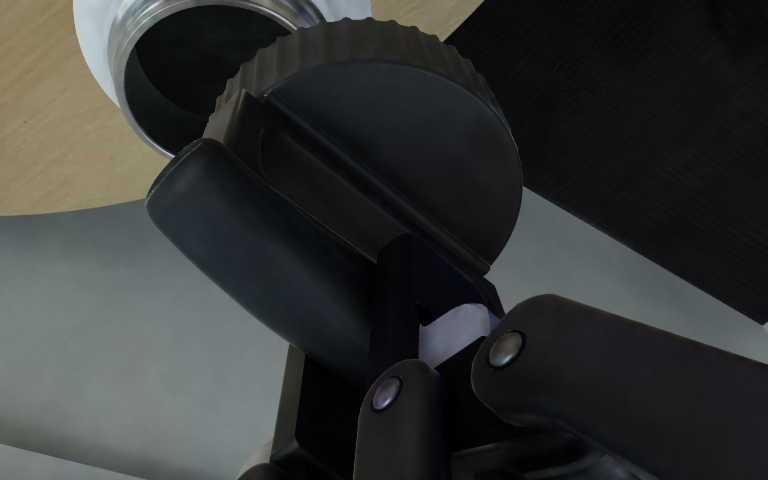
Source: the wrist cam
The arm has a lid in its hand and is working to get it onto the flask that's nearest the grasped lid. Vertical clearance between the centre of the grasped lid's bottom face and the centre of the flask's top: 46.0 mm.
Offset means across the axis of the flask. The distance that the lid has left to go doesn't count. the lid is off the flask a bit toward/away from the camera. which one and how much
toward, 11.8 mm
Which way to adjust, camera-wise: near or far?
Far.
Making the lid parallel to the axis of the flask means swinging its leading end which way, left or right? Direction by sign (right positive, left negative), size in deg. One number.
-1
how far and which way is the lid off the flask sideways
32.3 mm right
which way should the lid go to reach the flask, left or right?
left
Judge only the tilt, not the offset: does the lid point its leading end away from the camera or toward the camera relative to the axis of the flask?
Away
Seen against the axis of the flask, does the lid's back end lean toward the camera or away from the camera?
Toward
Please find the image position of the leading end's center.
[356, 158]
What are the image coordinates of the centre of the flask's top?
[224, 94]
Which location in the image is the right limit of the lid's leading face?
[501, 155]
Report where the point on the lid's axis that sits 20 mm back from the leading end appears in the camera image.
[363, 208]
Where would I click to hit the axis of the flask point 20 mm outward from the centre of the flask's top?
[222, 137]
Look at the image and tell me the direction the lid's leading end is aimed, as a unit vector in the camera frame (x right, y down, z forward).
[-0.10, -0.61, 0.78]
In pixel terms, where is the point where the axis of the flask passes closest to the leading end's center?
[218, 202]
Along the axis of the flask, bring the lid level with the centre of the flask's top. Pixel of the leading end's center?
[341, 55]
